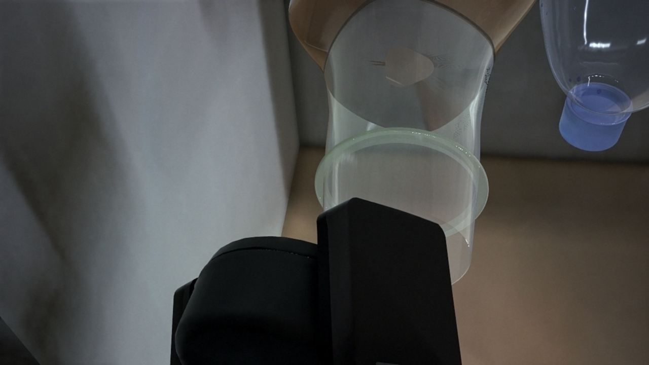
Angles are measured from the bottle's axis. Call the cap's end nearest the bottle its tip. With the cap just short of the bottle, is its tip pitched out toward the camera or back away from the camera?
Back away from the camera

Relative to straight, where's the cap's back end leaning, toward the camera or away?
It's leaning toward the camera.

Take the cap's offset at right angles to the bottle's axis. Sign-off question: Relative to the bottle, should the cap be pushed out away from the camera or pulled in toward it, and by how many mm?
Out away from the camera, 9 mm

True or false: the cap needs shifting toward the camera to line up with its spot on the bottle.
False

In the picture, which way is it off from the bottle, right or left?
left

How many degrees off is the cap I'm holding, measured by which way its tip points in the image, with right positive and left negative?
11°
